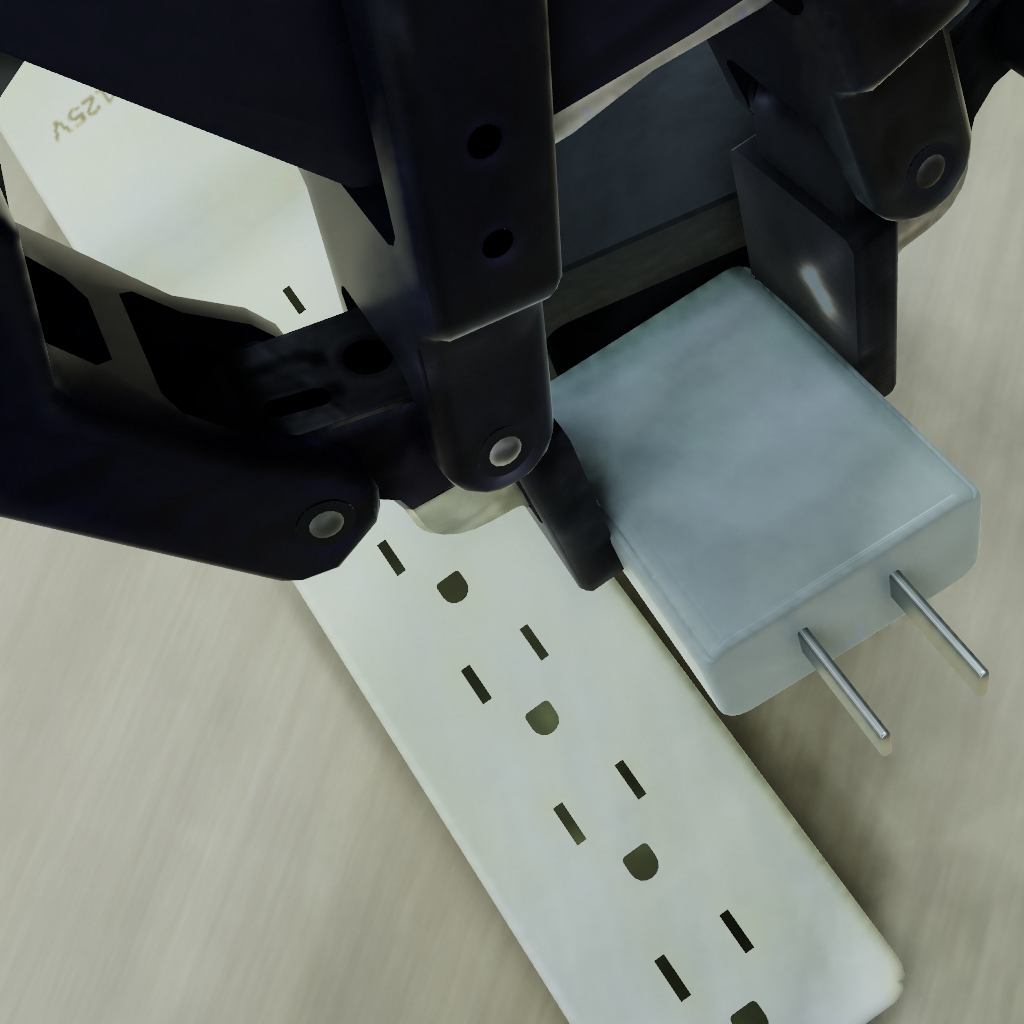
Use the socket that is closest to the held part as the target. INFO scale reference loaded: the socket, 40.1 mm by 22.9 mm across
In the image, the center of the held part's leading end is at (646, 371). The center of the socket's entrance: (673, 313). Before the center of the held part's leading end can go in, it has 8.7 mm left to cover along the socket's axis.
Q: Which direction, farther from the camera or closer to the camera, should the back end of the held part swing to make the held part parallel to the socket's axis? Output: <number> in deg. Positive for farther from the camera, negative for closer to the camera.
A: +17
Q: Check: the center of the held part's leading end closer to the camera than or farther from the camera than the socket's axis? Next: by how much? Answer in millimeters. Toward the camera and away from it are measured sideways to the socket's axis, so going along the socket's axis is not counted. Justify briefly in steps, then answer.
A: Leading end at (646, 371), socket at (673, 313)
Gap along the axis ≈ 8.7 mm
Pushed straight in, it lands at (624, 322)
Its miss has a component of 13.0 px closer to the camera
Scale that way ≈ 2.79 px/mm
Offset = 13.0 / 2.79 = 4.7 mm
So: 4.7 mm closer
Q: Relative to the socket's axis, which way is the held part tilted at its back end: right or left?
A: right
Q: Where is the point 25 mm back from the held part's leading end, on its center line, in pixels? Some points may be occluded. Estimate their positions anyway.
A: (739, 486)
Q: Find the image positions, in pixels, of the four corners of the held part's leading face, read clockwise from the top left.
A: (512, 400), (745, 251), (767, 345), (558, 478)
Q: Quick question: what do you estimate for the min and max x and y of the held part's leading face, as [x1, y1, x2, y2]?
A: [512, 251, 767, 478]
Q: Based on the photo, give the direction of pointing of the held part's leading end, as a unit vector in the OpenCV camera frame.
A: [-0.42, -0.69, 0.59]
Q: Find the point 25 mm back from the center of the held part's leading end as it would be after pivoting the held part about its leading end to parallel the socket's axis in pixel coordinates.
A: (713, 524)
